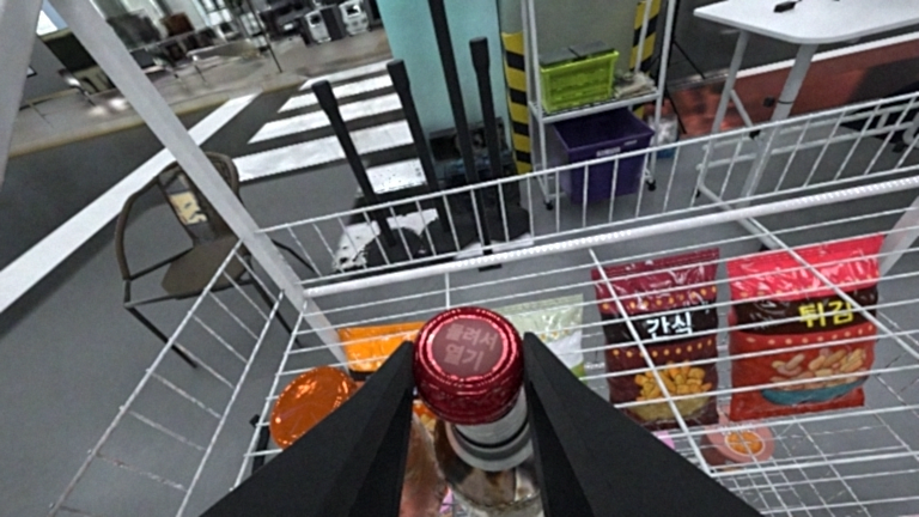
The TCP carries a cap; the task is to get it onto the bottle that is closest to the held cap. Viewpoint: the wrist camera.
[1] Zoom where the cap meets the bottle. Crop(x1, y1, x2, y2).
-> crop(330, 267, 580, 517)
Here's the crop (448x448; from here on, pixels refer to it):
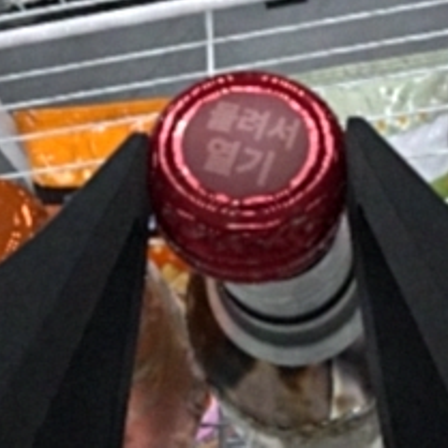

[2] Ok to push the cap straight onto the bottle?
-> Not yet. Tilt the cap's upper end 9° to the left, pivoting on its bottom. Shift the cap 3.5 mm to the right and 4.5 mm further from the camera. Then push it straight on.
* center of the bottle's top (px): (274, 215)
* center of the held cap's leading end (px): (248, 190)
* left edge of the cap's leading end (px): (153, 216)
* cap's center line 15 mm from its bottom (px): (245, 143)
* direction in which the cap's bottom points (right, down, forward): [0.05, 0.78, 0.62]
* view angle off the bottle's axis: 28°
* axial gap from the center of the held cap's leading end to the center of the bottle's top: 21.5 mm
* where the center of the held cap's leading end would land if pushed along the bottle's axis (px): (266, 239)
